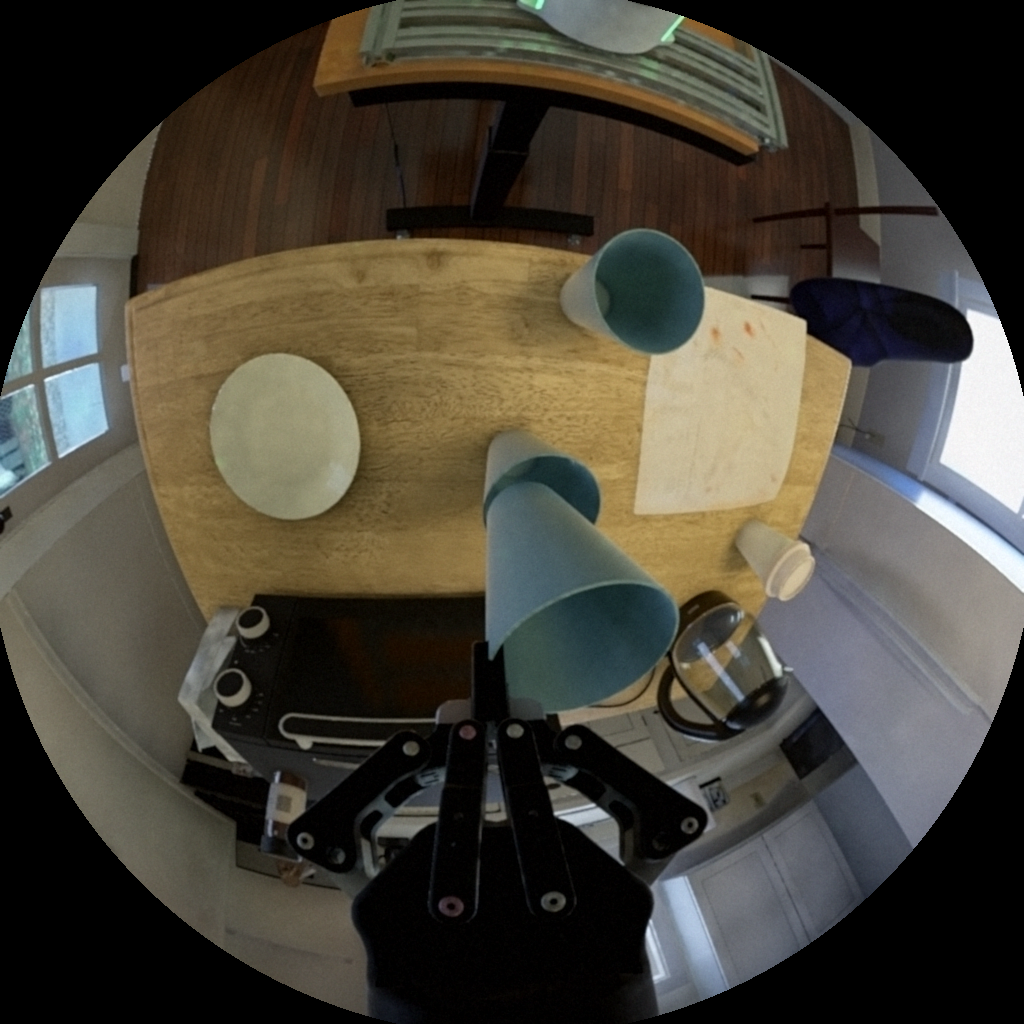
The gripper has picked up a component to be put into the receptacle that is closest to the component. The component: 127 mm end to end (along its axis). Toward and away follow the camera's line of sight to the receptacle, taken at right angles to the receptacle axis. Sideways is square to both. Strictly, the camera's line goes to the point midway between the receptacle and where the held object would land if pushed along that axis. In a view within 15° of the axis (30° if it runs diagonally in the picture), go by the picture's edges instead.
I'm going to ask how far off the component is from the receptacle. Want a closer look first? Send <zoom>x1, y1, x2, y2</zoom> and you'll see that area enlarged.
<zoom>410, 370, 710, 670</zoom>
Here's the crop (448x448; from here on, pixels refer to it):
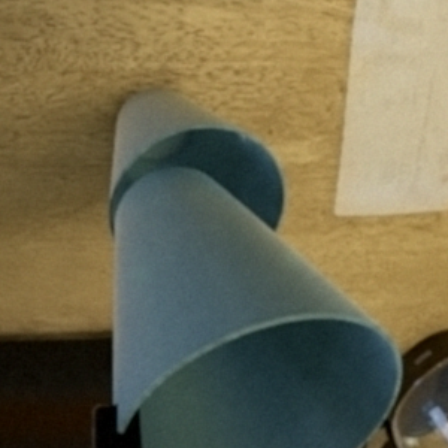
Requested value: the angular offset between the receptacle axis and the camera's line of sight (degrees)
32 deg
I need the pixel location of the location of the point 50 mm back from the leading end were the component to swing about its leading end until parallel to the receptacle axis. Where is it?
(196, 279)
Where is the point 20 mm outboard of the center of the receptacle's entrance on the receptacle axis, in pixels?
(211, 233)
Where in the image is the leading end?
(171, 217)
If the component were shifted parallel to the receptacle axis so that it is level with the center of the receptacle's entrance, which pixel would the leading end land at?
(169, 214)
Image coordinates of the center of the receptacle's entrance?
(200, 211)
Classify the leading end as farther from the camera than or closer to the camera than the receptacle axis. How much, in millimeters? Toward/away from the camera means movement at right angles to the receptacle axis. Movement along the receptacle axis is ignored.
closer, 6.0 mm
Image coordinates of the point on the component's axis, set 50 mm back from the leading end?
(199, 279)
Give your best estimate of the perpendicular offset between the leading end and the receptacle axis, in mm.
15.1 mm
